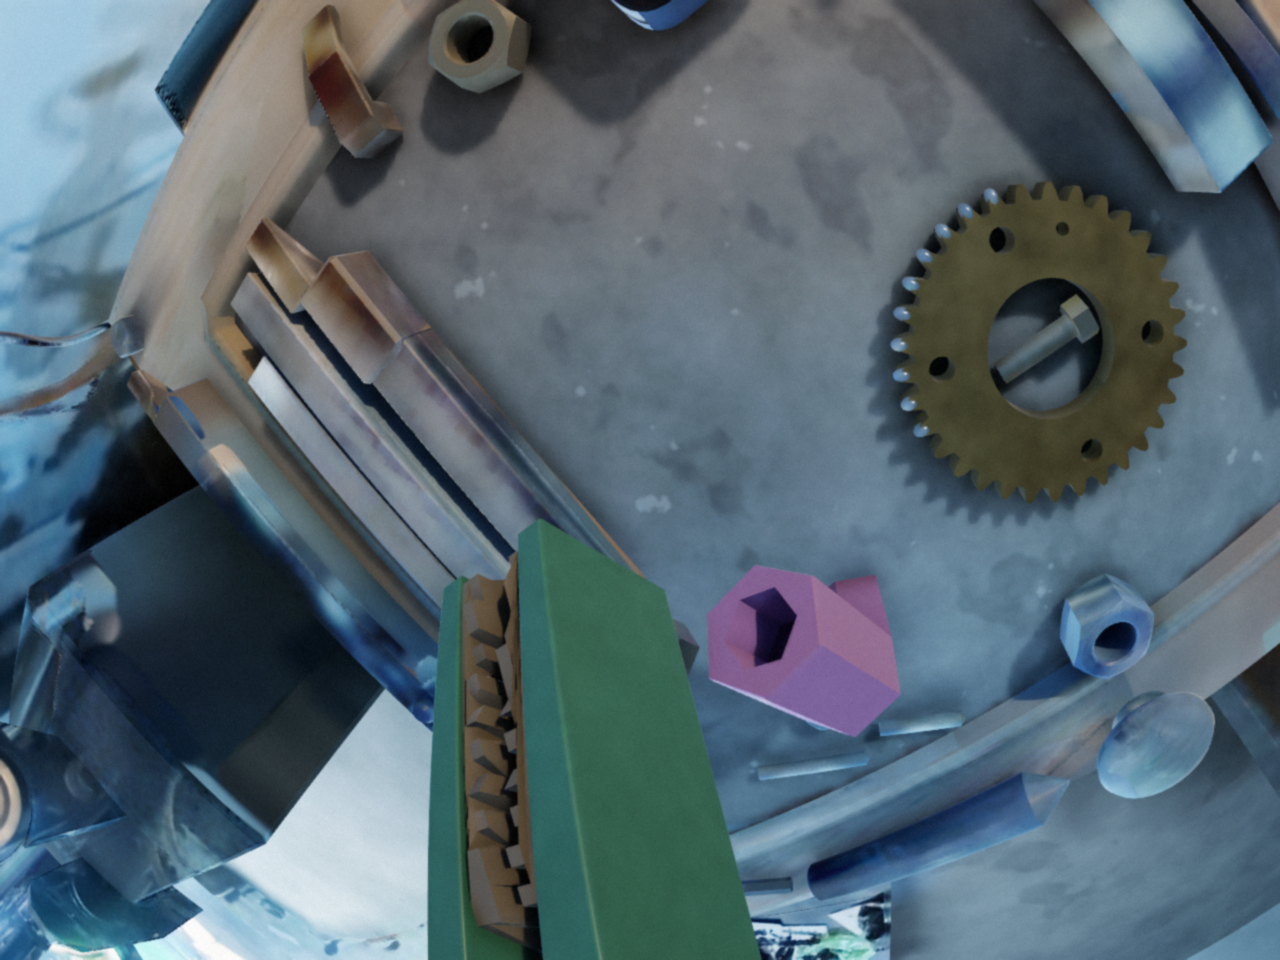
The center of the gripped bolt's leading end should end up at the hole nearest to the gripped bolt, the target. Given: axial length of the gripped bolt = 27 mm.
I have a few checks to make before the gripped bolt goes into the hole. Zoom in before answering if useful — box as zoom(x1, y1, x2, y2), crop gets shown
zoom(560, 570, 920, 930)
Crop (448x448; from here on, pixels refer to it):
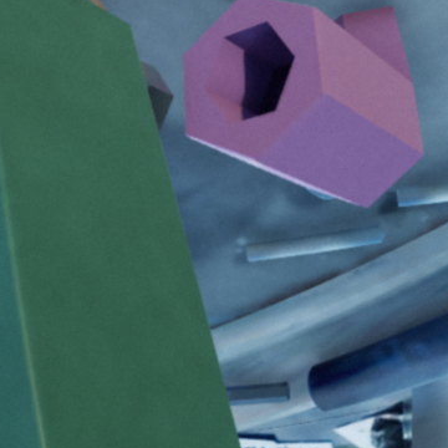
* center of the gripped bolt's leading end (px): (139, 107)
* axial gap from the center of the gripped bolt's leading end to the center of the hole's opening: 23.3 mm
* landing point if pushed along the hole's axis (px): (236, 151)
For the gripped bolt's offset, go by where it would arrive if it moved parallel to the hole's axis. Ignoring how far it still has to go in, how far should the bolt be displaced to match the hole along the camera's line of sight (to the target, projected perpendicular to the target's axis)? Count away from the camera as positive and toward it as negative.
+5.2 mm
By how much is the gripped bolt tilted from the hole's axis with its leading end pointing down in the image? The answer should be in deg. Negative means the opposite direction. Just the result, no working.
-1
